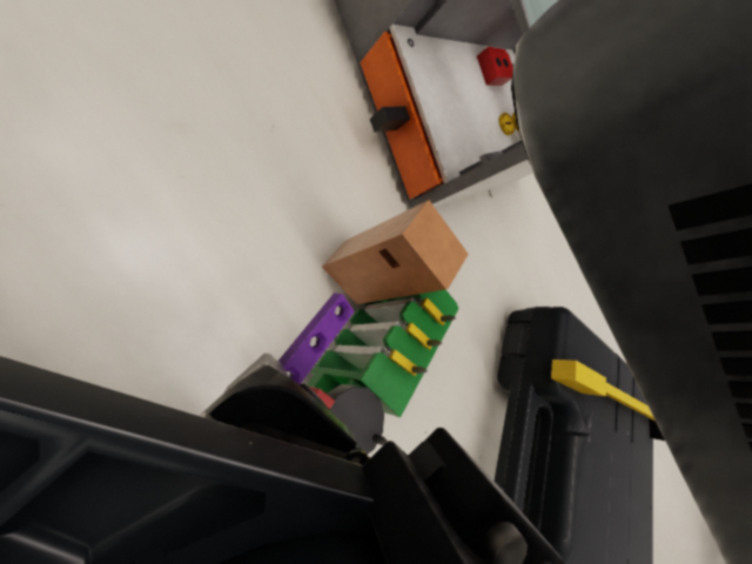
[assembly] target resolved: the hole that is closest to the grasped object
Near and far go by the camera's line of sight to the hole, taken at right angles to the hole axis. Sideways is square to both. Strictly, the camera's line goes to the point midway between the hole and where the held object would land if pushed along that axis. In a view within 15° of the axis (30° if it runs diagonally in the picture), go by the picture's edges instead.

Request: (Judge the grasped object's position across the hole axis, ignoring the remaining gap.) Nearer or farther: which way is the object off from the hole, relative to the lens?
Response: Nearer
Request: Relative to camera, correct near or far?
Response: Far
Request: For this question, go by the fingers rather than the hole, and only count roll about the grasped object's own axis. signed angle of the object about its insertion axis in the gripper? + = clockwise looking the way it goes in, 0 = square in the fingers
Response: +15°
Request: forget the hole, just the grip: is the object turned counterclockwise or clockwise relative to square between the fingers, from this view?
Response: clockwise
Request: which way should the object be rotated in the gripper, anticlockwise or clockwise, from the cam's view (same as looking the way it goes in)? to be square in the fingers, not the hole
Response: anticlockwise
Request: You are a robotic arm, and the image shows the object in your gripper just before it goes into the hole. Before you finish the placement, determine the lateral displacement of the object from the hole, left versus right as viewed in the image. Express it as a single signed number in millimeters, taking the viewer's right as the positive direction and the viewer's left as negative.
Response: -4.5 mm
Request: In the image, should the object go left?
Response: No
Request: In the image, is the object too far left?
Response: Yes
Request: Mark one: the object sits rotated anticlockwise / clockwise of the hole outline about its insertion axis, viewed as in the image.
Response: clockwise
